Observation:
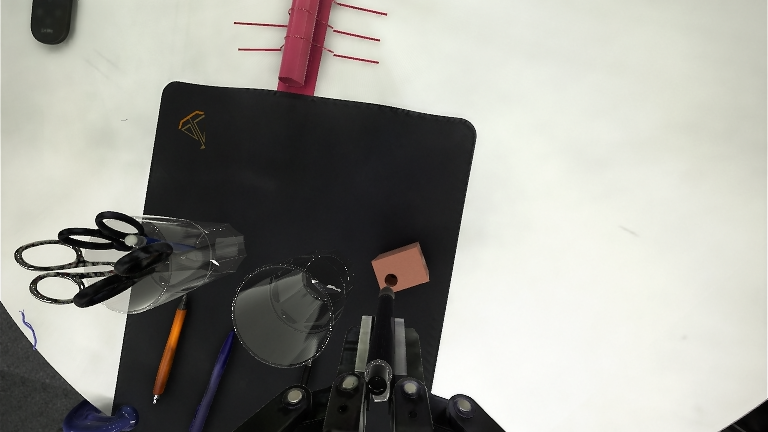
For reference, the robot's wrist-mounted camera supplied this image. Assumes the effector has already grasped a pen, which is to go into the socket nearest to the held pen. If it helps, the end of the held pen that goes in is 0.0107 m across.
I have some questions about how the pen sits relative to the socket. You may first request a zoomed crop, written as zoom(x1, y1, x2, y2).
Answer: zoom(350, 250, 450, 350)
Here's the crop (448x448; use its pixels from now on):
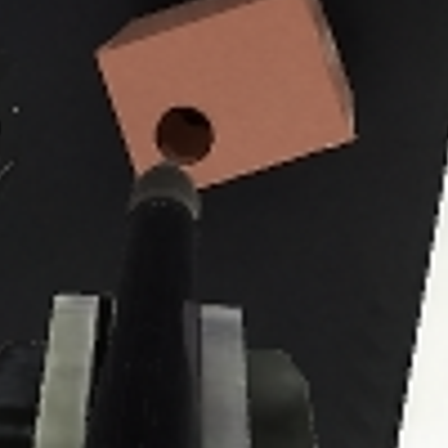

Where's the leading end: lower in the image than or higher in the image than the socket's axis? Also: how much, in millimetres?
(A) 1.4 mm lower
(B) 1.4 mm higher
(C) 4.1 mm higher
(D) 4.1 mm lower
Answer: C

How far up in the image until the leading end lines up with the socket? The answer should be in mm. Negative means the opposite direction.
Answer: -4.1

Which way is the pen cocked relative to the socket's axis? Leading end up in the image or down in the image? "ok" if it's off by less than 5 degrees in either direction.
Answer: ok

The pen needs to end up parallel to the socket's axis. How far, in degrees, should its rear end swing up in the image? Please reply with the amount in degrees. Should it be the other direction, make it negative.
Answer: 1

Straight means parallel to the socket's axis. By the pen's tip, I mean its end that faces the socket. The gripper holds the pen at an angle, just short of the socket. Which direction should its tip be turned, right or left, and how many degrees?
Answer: Right, 5 degrees

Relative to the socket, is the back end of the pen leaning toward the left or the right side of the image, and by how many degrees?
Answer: Toward the right side, 5 degrees

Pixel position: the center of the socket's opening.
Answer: (184, 135)

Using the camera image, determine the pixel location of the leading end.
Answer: (168, 168)

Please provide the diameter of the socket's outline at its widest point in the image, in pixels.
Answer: 60

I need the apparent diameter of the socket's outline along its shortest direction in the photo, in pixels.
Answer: 58

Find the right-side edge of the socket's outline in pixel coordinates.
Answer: (213, 136)

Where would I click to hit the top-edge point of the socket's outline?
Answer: (184, 105)

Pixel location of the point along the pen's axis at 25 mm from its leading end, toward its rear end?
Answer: (163, 209)

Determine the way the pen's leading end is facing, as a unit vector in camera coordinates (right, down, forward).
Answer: [0.04, -0.02, 1.00]

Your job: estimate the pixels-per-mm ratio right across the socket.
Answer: 4.9

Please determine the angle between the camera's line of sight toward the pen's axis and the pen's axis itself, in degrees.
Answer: 14

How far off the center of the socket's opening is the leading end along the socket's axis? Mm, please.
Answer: Hard to tell when looking along the axis: roughly 29 to 58 mm. A side view would settle it.

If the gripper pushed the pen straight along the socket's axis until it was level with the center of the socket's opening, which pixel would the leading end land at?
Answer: (195, 115)

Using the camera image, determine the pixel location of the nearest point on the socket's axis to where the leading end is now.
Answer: (154, 192)

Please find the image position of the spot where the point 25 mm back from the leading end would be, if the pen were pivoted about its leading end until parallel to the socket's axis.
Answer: (148, 205)
